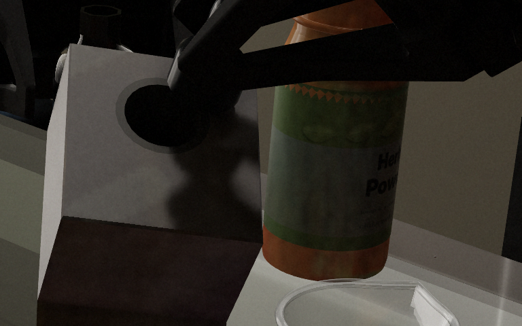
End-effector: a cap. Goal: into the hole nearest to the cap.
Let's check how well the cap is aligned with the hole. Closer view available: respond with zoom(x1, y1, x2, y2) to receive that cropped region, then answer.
zoom(60, 0, 310, 250)
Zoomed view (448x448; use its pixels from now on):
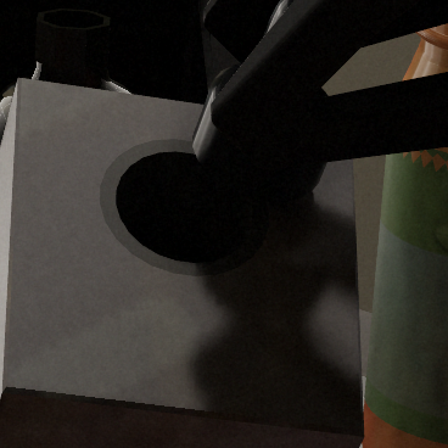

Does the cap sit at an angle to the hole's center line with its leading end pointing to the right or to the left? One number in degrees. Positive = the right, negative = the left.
-1

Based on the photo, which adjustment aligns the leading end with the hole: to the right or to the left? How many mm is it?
8.2 mm left

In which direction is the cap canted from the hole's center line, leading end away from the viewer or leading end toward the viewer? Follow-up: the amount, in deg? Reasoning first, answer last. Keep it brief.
Leading end at (255,158)
10 mm back along its center line: (273,114)
If it were straight, that would be at (269,119)
The difference has a component of 7.2 px away from the viewer
At about 4.61 px/mm, that's 7.2 / 4.61 = 1.6 mm
Its back end leans asin(1.6 / 10) = 9° that way, so its leading end points toward the viewer
Final answer: 9 deg toward

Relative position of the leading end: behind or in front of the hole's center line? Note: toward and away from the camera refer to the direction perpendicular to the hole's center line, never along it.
behind
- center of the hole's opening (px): (184,206)
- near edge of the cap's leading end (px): (241,200)
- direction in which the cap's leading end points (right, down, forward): [-0.31, 0.69, 0.66]
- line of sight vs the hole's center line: 40 deg
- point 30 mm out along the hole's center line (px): (225,86)
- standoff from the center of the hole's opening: 4.7 mm
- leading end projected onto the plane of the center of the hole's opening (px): (249,176)
